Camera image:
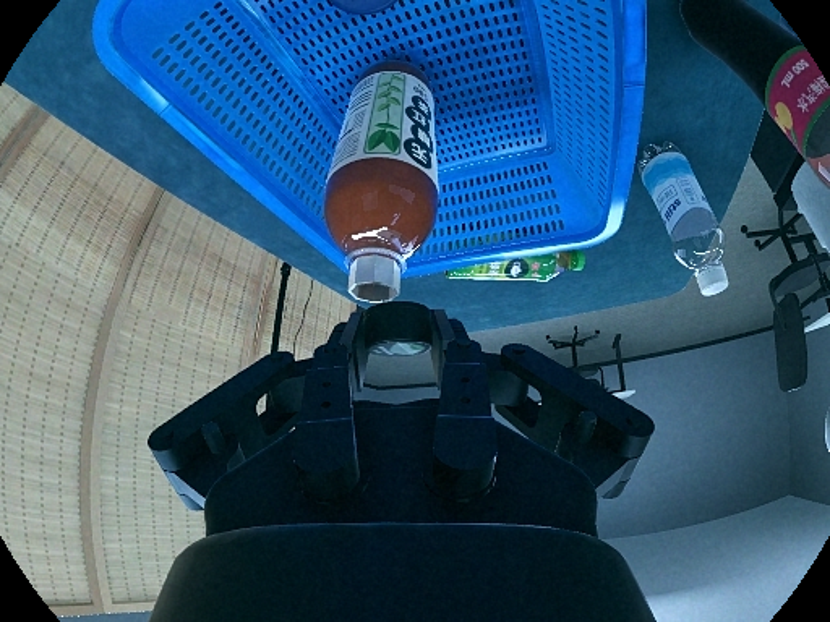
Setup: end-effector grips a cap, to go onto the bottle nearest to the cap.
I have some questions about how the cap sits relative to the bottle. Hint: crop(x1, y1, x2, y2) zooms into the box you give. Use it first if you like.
crop(320, 220, 490, 390)
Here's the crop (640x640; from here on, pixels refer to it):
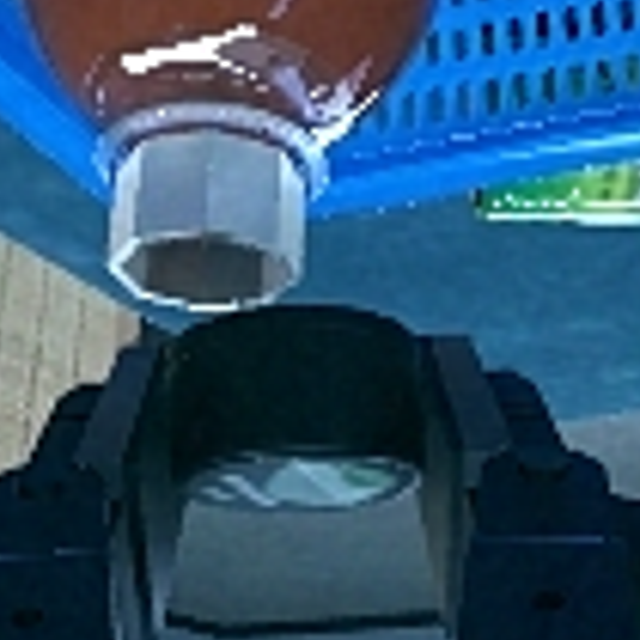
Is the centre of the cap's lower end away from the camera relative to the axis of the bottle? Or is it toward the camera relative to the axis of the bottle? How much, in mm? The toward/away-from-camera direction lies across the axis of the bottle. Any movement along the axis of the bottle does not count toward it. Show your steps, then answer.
Leading end at (293, 351), bottle at (204, 273)
Gap along the axis ≈ 12.9 mm
Pushed straight on, it lands at (296, 255)
Its miss has a component of 22.5 px toward the camera
Scale that way ≈ 3.36 px/mm
Offset = 22.5 / 3.36 = 6.7 mm
Answer: toward, 6.7 mm
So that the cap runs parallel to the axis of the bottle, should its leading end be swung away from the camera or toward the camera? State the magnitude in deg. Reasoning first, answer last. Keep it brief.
If it were straight, the cap would be seen about 69° from end-on
It's seen about 69° from end-on
Its tail end leans 69 - 69 = 0°
Answer: 0 deg
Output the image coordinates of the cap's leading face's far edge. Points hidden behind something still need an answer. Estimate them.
(287, 392)
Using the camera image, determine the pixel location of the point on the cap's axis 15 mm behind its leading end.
(297, 470)
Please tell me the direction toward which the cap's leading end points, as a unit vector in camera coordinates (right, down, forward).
[-0.05, -0.93, 0.36]
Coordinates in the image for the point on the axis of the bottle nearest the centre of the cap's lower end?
(197, 365)
